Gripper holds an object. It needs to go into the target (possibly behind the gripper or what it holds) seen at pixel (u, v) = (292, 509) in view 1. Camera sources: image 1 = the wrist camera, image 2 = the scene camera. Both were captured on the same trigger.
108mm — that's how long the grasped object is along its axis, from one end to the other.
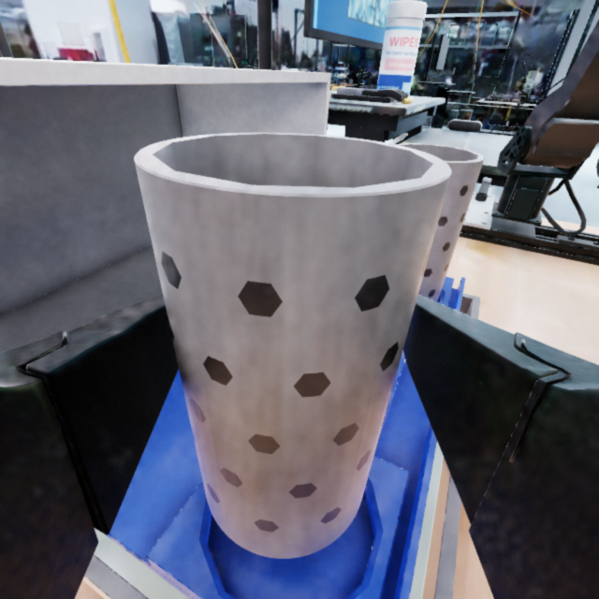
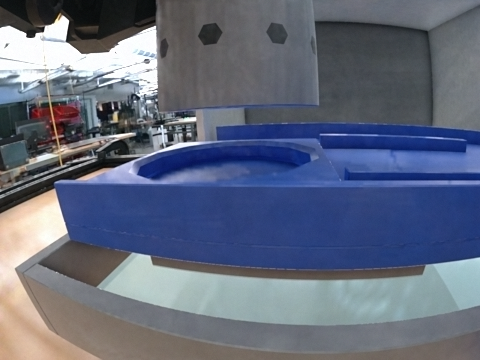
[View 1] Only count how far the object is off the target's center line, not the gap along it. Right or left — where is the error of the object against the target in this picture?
Left
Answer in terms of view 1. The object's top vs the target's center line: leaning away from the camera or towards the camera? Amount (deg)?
away, 1.2°
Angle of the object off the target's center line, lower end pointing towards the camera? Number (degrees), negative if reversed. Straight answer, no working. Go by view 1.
1.2
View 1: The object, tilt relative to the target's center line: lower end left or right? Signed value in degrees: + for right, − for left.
0.0
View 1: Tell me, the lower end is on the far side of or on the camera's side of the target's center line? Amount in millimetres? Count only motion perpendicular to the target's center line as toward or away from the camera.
far side, 8 mm
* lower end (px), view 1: (285, 465)
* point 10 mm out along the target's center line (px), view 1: (292, 496)
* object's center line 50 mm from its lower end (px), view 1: (288, 367)
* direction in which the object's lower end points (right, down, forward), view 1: [-0.04, 0.84, 0.54]
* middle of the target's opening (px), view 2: (223, 154)
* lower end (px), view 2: (238, 107)
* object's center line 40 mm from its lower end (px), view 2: (234, 6)
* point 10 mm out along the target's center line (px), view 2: (221, 126)
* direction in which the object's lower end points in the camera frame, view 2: [0.04, 0.96, 0.28]
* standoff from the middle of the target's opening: 16 mm
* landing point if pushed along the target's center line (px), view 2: (241, 150)
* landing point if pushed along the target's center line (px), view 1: (284, 488)
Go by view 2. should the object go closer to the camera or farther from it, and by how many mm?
closer to the camera, 4 mm
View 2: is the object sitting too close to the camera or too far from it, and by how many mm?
too far from the camera, 4 mm
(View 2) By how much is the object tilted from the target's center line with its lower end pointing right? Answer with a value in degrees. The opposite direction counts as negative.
-1.2
